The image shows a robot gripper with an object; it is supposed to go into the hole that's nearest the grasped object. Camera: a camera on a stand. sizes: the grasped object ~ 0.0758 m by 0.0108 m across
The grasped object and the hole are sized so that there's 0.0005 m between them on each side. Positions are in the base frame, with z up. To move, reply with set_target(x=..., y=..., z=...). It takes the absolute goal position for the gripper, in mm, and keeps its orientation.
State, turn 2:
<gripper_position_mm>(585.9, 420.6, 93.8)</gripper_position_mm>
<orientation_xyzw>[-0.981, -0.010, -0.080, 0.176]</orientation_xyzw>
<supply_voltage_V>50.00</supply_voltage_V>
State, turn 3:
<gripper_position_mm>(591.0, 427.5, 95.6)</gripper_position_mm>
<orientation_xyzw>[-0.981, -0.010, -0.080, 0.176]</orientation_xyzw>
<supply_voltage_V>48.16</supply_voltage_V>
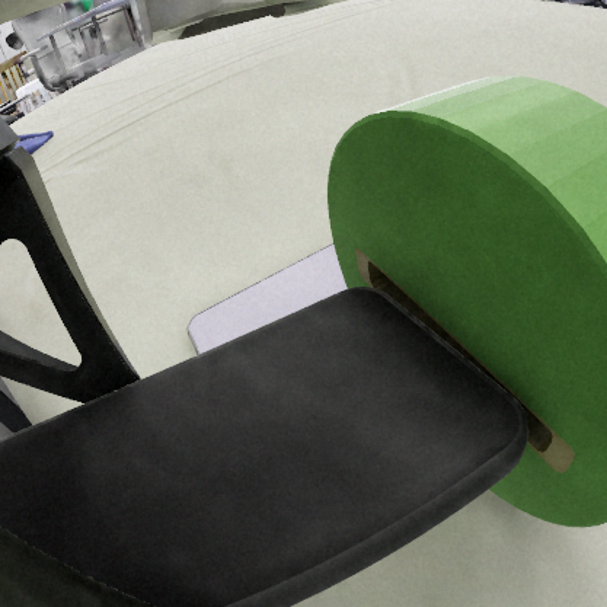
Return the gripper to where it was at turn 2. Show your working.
Now at (591.0, 427.5, 95.6)
Move by (-5.1, -6.9, -1.8)
x: 591.0 - 5.1 = 585.9
y: 427.5 - 6.9 = 420.6
z: 95.6 - 1.8 = 93.8
Final answer: set_target(x=585.9, y=420.6, z=93.8)
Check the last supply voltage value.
48.16 V
